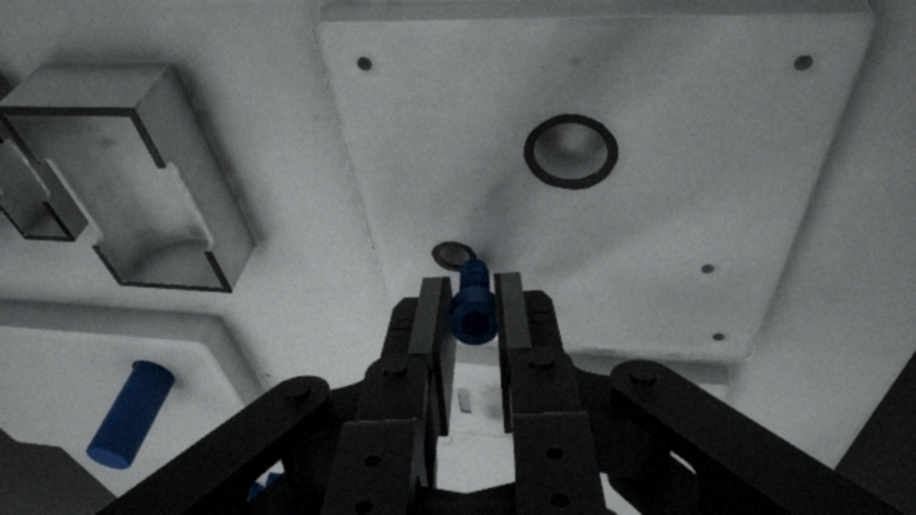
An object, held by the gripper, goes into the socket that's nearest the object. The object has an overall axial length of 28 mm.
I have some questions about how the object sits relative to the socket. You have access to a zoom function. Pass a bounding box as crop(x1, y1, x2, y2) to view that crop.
crop(390, 240, 540, 390)
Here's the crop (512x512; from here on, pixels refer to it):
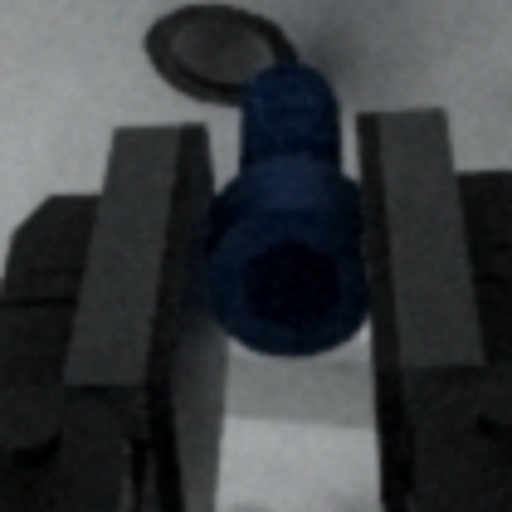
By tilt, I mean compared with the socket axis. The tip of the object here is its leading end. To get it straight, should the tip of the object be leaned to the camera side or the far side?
Lean it 23.2° to the camera side.
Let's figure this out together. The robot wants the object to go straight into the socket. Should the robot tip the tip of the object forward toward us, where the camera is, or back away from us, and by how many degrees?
Forward toward us, 23.2 degrees.
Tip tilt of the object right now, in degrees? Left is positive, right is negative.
+4.2°
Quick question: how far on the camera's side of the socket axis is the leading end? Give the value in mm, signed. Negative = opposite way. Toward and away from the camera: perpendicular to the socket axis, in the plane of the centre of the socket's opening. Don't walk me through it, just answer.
-0.5
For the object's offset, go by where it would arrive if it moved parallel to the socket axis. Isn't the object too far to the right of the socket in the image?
Yes
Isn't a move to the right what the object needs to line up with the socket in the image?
No
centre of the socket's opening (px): (222, 56)
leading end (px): (290, 107)
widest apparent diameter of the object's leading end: 100 px
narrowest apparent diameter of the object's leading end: 88 px
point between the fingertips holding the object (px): (288, 274)
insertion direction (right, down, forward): [0.17, -0.73, 0.67]
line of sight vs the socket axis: 48.2°
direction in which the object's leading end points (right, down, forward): [0.03, -0.43, 0.90]
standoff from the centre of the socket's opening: 3.5 mm
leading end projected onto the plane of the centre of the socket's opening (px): (296, 76)
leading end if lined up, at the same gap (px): (214, 87)
